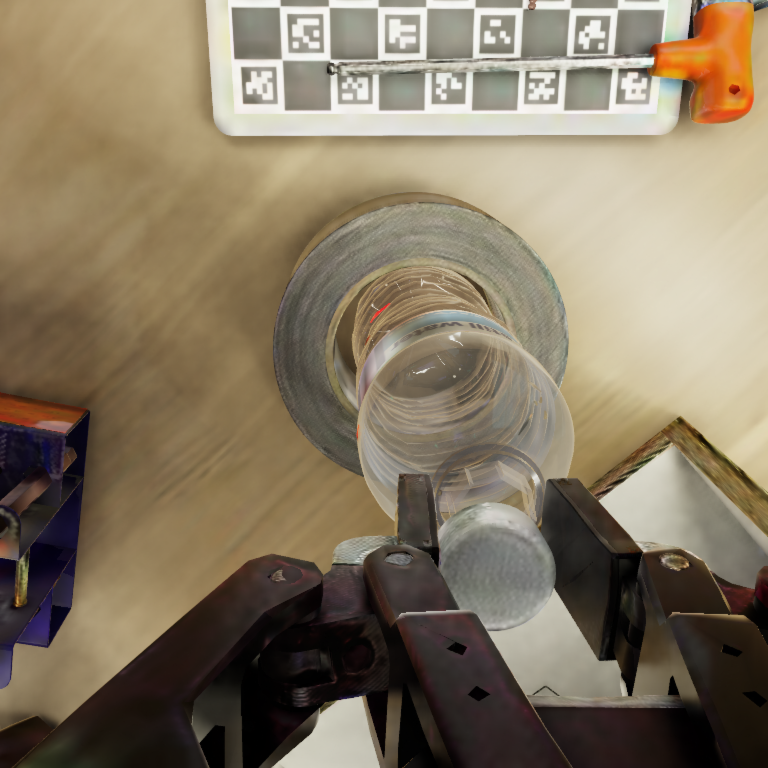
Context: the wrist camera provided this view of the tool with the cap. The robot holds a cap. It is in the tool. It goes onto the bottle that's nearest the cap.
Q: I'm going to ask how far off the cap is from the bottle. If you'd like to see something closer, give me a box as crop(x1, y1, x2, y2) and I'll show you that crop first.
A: crop(390, 400, 630, 640)
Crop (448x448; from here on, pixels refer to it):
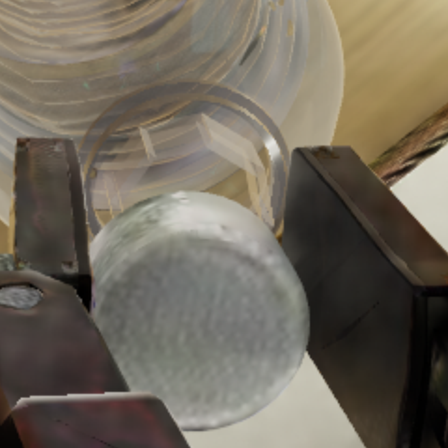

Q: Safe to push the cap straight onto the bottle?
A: No. Move the cap 4 mm to the right and 2 mm nearer to the camera. Then slide it straight on.

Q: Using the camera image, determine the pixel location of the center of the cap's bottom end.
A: (182, 291)

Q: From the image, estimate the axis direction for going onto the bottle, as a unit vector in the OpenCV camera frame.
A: [-0.04, -0.32, 0.95]

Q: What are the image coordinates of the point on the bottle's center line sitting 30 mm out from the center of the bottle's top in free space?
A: (240, 351)

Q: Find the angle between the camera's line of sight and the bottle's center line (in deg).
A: 30.3

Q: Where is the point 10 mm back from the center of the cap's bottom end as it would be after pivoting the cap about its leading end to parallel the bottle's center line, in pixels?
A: (197, 339)

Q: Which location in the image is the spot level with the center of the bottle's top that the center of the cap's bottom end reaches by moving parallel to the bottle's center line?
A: (166, 239)
